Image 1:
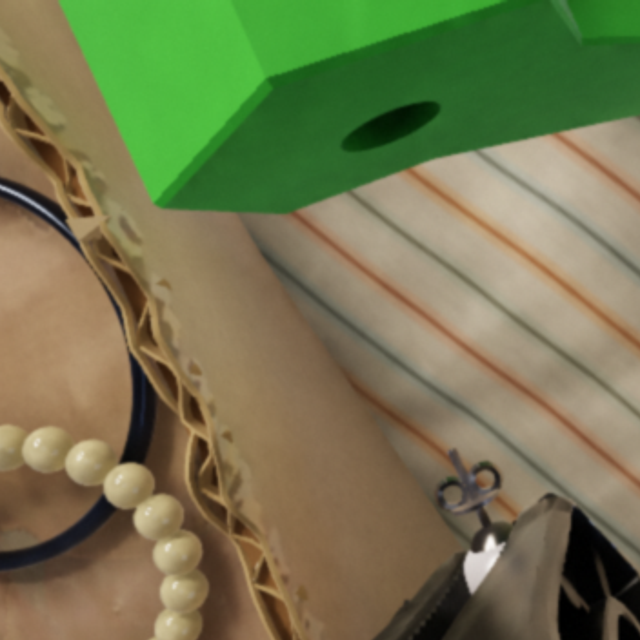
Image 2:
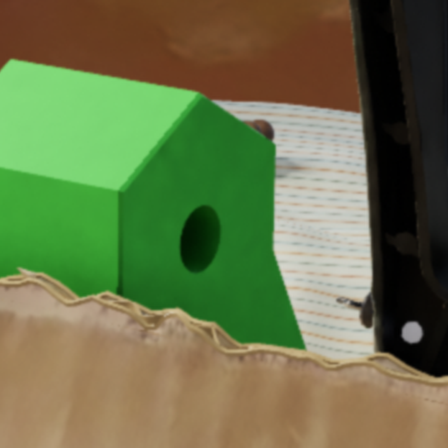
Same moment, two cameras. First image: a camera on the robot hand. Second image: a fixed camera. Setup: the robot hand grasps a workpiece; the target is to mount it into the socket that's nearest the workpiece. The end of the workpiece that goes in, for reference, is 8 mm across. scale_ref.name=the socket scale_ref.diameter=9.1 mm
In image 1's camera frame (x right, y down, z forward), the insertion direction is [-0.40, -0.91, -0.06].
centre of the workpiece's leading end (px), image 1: (450, 448)
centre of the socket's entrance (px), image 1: (391, 127)
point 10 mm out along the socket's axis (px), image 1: (440, 237)
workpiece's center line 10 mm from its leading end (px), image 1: (497, 545)
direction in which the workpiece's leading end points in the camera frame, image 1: [-0.41, -0.90, -0.13]
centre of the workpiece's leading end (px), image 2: (337, 299)
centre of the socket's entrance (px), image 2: (200, 239)
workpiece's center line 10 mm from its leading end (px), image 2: (402, 318)
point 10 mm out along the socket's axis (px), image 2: (262, 251)
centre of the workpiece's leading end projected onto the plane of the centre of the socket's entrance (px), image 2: (165, 263)
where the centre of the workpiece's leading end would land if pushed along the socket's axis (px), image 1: (324, 168)
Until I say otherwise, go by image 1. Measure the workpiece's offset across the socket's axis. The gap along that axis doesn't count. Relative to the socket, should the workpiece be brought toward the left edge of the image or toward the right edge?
It should be brought toward the right edge.
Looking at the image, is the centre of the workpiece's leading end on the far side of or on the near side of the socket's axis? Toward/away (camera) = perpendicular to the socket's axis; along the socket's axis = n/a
far side
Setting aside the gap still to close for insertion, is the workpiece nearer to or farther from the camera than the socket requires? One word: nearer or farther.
farther
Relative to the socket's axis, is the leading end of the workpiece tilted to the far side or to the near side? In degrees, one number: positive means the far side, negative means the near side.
-4
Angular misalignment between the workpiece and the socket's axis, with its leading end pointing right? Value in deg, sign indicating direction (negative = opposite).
-1
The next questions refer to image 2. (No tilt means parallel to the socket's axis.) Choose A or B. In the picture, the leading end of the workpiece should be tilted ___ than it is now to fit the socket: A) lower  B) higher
A
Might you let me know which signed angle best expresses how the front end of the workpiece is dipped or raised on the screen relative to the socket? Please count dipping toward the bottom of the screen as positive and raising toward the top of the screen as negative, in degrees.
-4°
